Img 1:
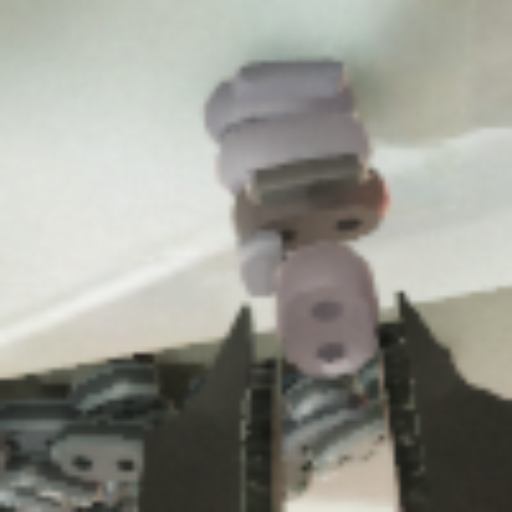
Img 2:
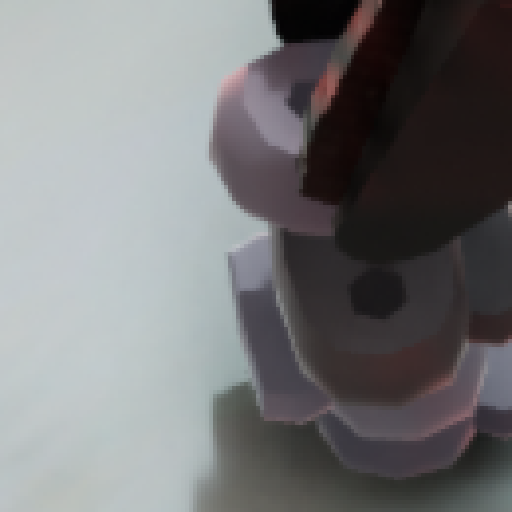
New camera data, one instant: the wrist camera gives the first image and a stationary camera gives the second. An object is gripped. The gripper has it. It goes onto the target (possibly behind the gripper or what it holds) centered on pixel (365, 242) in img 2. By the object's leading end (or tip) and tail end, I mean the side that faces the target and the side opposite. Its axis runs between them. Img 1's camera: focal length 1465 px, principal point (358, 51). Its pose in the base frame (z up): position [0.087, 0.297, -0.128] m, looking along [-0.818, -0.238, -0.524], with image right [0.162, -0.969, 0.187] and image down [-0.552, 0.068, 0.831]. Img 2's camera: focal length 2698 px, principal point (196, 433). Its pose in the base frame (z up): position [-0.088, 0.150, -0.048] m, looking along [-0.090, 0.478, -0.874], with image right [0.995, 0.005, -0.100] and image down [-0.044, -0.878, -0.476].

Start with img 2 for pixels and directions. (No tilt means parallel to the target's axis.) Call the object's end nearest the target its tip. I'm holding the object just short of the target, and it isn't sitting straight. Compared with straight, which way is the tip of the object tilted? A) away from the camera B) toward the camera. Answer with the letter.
B
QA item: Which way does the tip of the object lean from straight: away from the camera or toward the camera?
The tip leans 8.1° toward the camera.
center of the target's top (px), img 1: (315, 230)
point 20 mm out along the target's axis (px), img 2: (352, 79)
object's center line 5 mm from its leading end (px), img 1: (327, 319)
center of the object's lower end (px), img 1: (325, 289)
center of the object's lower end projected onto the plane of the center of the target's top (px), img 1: (314, 230)
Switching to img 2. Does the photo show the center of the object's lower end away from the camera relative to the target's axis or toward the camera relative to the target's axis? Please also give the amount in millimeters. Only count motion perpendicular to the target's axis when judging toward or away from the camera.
away, 0.2 mm
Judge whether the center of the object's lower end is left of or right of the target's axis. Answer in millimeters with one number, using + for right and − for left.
-0.1
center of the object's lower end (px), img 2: (358, 172)
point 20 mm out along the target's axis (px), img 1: (341, 367)
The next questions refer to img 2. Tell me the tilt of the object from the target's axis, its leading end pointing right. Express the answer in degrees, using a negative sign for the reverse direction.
-15.1
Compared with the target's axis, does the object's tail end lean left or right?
right
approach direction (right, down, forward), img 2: [0.10, 0.48, 0.87]
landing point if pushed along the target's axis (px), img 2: (364, 240)
